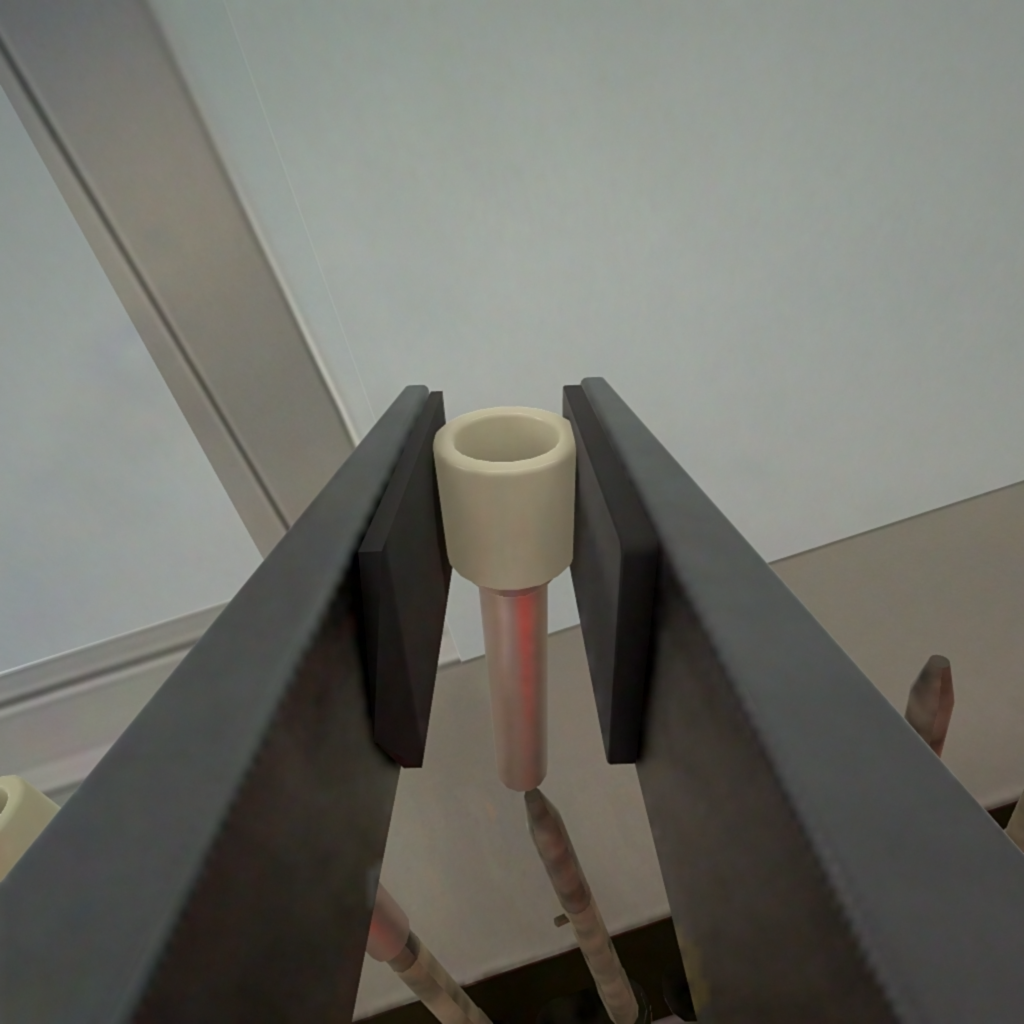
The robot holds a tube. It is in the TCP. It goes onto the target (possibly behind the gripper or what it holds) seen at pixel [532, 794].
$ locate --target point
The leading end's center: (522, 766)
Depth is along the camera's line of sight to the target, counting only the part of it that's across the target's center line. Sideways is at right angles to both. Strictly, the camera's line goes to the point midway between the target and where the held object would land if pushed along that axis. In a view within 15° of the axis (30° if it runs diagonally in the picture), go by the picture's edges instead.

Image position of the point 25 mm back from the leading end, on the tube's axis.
(518, 700)

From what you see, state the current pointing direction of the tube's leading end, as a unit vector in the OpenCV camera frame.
[0.04, 0.83, 0.56]

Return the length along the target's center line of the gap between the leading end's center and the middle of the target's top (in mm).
5.6

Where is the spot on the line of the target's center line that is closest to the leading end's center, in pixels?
(526, 781)

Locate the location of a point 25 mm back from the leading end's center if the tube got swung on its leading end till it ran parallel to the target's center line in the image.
(493, 698)

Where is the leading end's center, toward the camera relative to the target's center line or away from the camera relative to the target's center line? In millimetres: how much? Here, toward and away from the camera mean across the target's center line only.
4.0 mm away

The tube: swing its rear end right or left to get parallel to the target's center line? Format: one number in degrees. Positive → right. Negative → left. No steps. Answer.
-11

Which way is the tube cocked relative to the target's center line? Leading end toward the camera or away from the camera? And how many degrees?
7 deg away

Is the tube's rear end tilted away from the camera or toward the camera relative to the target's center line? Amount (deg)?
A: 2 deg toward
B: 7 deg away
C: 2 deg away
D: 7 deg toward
D
